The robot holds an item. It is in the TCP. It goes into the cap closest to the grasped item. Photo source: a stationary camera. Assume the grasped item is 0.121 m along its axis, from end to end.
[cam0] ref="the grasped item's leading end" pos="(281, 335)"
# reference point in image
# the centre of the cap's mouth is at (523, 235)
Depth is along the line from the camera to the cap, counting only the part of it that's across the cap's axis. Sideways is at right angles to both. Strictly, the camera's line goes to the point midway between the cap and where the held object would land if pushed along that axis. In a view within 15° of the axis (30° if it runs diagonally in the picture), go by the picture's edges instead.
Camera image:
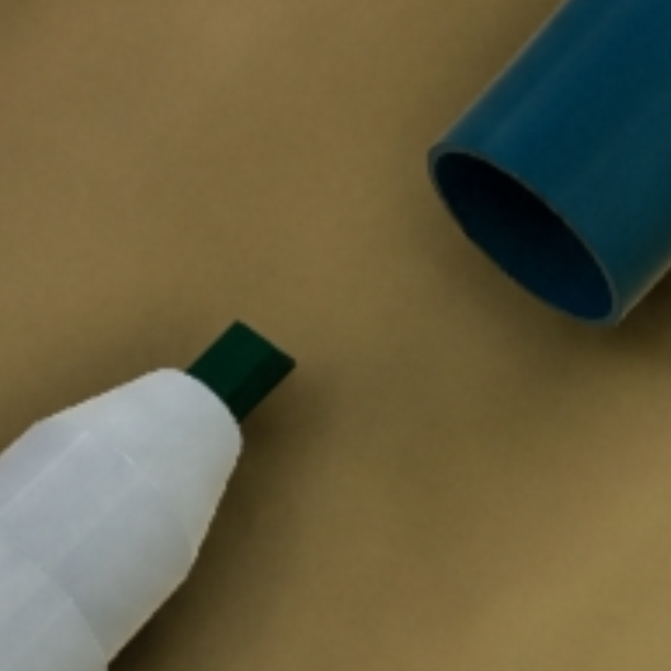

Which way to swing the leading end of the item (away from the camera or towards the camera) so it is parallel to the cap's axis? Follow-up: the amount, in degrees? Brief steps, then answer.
If it were straight, the item would be seen about 72° from end-on
It's seen about 63° from end-on
Its rear end leans 72 - 63 = 9° towards the camera, so its leading end points away from the camera
=> 9° towards
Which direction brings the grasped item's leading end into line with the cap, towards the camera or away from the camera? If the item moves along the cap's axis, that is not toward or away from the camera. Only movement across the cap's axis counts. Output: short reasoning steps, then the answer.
Leading end at (281, 335), cap at (523, 235)
Gap along the axis ≈ 11.5 mm
Pushed straight in, it lands at (412, 195)
Its miss has a component of 45.9 px away from the camera
Scale that way ≈ 5.78 px/mm
Offset = 45.9 / 5.78 = 7.9 mm
=> Towards
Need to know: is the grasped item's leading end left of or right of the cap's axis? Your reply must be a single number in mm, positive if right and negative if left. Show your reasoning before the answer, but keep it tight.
Leading end at (281, 335), cap at (523, 235)
Gap along the axis ≈ 11.5 mm
Pushed straight in, it lands at (412, 195)
Its miss has a component of 108.8 px left
Scale that way ≈ 17.71 px/mm
Offset = 108.8 / 17.71 = 6.1 mm
=> -6.1
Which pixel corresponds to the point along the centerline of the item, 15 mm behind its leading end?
(112, 505)
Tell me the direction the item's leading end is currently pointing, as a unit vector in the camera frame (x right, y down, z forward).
[0.60, -0.65, 0.47]
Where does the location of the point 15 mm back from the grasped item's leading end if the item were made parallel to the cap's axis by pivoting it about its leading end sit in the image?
(107, 521)
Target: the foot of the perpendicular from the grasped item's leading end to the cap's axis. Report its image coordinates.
(391, 378)
